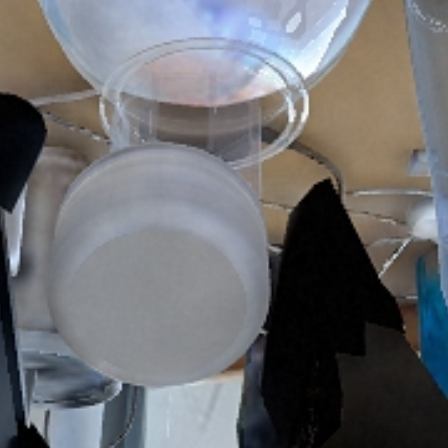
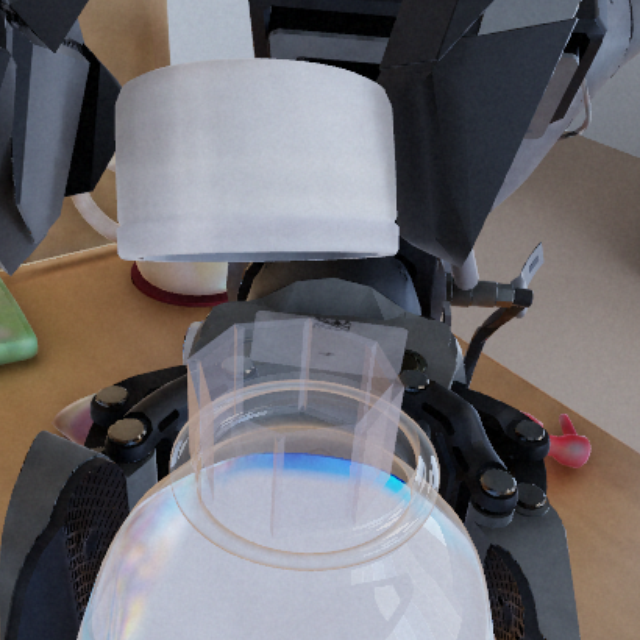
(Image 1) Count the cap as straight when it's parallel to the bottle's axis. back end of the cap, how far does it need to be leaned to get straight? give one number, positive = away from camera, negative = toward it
+29°

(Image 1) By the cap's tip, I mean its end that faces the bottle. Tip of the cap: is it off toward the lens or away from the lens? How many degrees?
Away from the lens, 29°

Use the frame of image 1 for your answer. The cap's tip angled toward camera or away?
away

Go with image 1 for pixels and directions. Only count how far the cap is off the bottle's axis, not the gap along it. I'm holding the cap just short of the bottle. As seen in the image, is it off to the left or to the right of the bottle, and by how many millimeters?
To the left, 3.4 mm

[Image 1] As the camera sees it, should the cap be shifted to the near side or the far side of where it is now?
the far side
